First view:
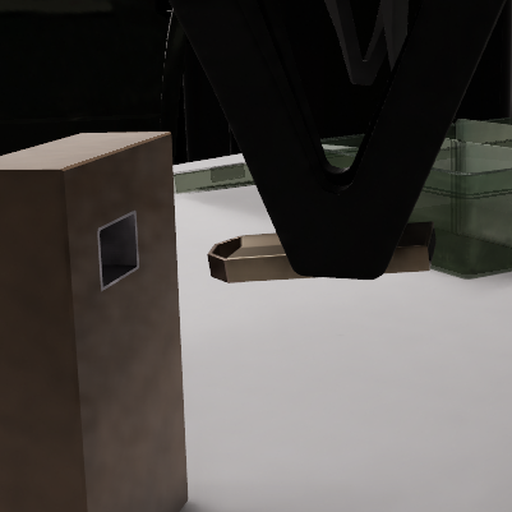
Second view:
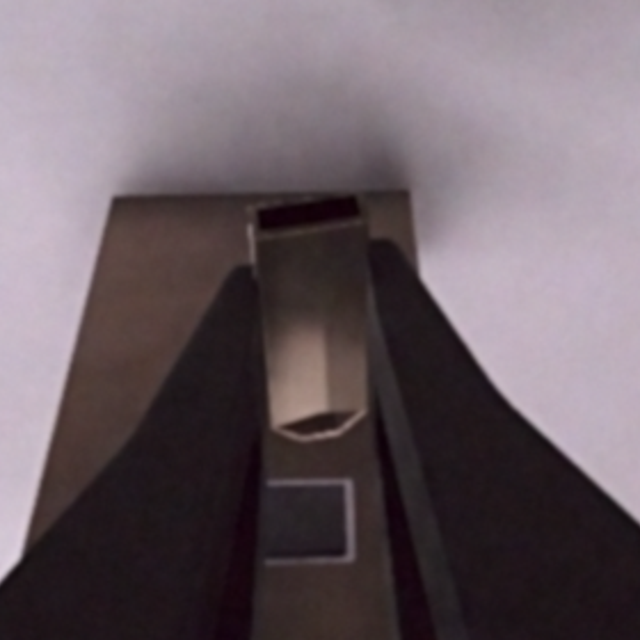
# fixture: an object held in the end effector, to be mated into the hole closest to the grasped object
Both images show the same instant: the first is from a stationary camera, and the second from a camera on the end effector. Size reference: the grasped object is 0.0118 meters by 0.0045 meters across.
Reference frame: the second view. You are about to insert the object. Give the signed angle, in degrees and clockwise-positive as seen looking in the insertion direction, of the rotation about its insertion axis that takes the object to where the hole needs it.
+9°

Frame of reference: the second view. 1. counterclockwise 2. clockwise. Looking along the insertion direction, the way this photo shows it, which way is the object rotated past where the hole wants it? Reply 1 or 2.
1

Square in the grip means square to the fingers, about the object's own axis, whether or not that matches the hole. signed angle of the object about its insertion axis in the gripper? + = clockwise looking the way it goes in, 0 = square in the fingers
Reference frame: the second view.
-8°

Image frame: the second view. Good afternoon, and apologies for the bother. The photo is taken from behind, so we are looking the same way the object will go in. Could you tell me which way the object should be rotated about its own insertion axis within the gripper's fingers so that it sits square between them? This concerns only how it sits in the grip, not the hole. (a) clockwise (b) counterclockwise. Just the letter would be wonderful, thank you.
a

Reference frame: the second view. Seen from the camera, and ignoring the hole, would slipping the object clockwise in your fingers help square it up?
Yes

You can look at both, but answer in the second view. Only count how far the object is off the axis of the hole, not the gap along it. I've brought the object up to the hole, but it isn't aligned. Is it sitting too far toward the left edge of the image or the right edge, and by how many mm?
The right edge, 5 mm

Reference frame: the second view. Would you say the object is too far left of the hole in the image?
No

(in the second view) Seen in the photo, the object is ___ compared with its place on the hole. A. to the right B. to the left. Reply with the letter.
A

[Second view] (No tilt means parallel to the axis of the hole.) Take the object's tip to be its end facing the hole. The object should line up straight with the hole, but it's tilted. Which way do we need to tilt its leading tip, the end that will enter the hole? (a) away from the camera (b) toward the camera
b

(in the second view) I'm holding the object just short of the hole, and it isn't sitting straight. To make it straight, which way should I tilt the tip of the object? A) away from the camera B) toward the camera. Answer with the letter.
B

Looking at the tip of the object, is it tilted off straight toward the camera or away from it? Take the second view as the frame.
Away
